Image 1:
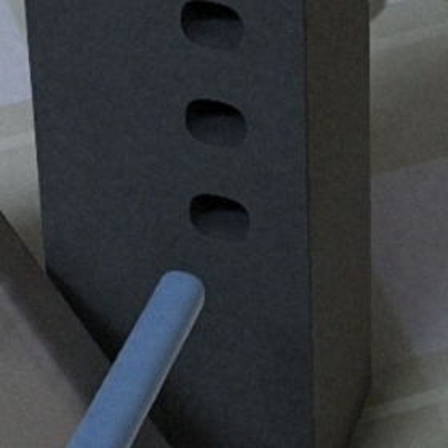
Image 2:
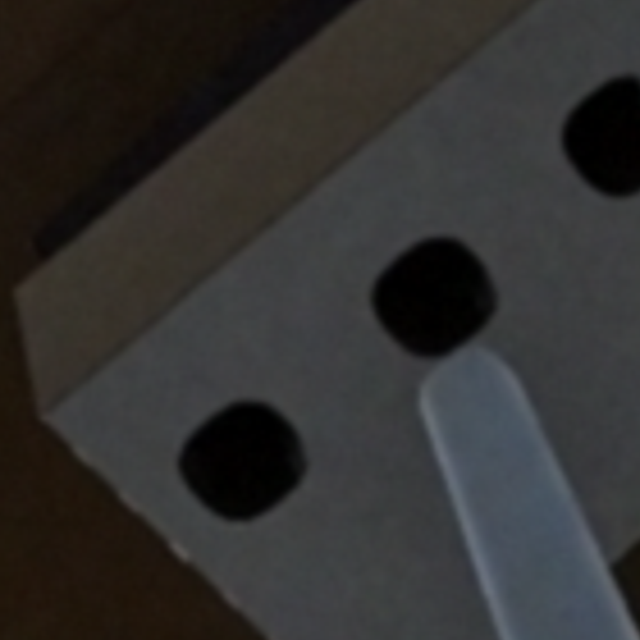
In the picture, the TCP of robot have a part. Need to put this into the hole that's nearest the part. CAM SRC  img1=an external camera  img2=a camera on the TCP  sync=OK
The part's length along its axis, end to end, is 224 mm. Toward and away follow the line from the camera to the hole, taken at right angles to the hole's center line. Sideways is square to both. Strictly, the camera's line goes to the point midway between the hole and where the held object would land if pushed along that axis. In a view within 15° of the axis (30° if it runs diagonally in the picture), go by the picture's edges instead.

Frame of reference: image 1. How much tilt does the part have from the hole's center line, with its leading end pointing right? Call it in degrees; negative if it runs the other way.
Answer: 4
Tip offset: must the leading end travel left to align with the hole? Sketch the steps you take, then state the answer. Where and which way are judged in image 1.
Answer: Leading end at x=186, y=284, hole at x=216, y=123
Gap along the axis ≈ 24.1 mm
Pushed straight in, it lands at x=252, y=129
Its miss has a component of 35.4 px right
Scale that way ≈ 9.09 px/mm
Offset = 35.4 / 9.09 = 3.9 mm
=> Yes
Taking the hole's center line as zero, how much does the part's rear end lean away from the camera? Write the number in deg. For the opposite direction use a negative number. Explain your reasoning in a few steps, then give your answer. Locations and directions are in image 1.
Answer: If it were straight, the part would be seen about 50° from end-on
It's seen about 47° from end-on
Its rear end leans 50 - 47 = 3° toward the camera, so its leading end points away from the camera
=> -3
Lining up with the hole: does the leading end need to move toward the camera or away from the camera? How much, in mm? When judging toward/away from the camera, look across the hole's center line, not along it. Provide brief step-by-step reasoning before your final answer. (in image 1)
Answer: Image 1: leading end at x=186, y=284, hole at x=216, y=123
Image 2: leading end at x=467, y=386, hole at x=435, y=297
Let g be the gap along the axis, d the offset away from image 1's camera, and s the offset to the right in image 1
s ≈ 3.9 mm
In image 1 it looks 17.0 mm out along the axis: 0.75 g + 0.67 d = 17.0
In image 2 it looks -1.0 mm across the axis (right is positive): 0.99 d + 0.13 s = -1.0
Solving: g = 24.0 mm, d = -1.5 mm
=> Away, 1.5 mm
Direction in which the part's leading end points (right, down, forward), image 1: [0.38, -0.61, 0.69]
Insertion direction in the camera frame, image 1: [0.34, -0.68, 0.65]
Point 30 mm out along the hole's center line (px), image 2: x=544, y=475
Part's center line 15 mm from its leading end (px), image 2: x=519, y=514
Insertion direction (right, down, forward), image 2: [-0.34, -0.27, 0.90]
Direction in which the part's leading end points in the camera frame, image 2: [-0.31, -0.35, 0.89]
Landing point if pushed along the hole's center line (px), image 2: x=388, y=253
